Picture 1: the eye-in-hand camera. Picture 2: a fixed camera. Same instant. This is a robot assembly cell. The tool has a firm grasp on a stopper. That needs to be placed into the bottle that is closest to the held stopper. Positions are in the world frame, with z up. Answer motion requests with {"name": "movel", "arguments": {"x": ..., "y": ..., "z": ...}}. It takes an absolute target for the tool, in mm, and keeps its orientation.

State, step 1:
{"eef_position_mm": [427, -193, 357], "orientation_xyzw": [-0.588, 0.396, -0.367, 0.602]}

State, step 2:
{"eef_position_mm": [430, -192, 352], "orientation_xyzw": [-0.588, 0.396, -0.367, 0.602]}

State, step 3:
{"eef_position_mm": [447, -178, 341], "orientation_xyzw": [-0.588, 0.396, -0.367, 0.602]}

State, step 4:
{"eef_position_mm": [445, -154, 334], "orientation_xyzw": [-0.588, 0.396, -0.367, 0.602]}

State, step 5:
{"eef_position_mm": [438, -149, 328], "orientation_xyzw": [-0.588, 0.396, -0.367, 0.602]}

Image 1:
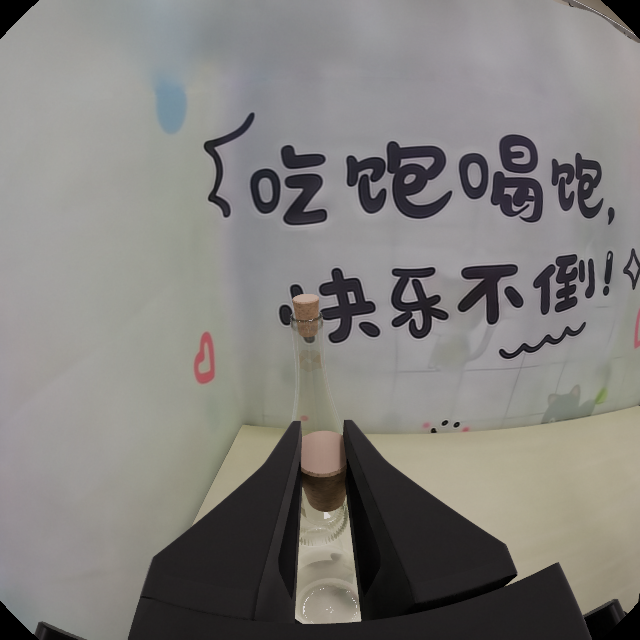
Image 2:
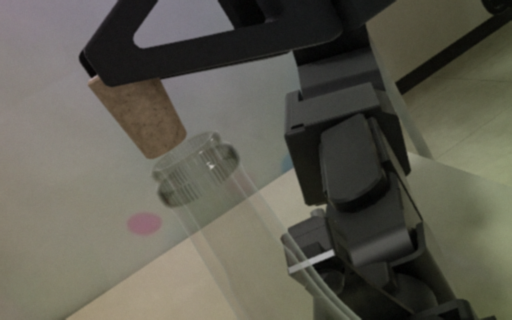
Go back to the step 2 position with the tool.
{"name": "movel", "arguments": {"x": 430, "y": -192, "z": 352}}
